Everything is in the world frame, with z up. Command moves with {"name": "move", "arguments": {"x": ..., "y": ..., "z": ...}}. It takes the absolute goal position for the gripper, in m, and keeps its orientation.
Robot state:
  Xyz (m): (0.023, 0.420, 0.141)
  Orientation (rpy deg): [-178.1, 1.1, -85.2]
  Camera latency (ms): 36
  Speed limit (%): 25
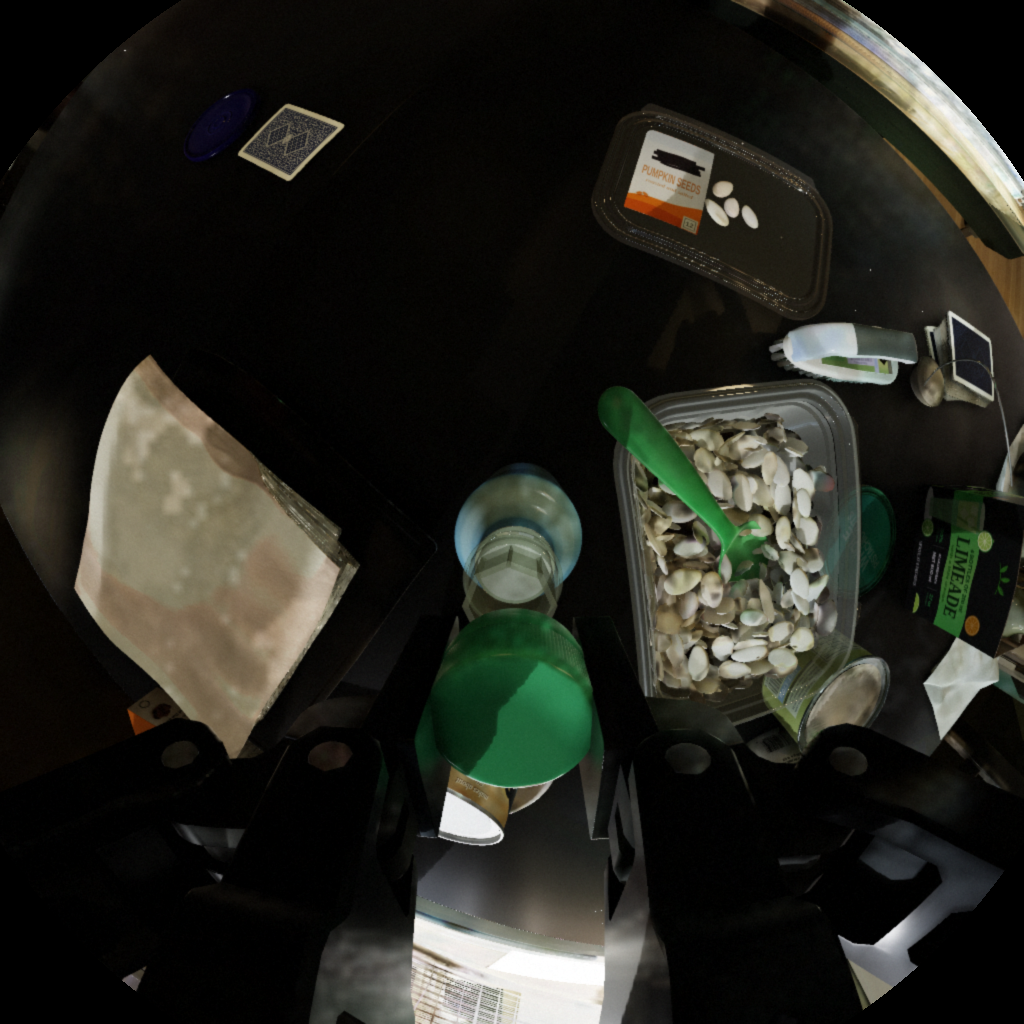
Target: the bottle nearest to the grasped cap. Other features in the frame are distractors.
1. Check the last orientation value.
[-178.1, 1.1, -85.2]
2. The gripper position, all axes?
(0.023, 0.420, 0.141)
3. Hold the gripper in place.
{"name": "move", "arguments": {"x": 0.023, "y": 0.420, "z": 0.141}}
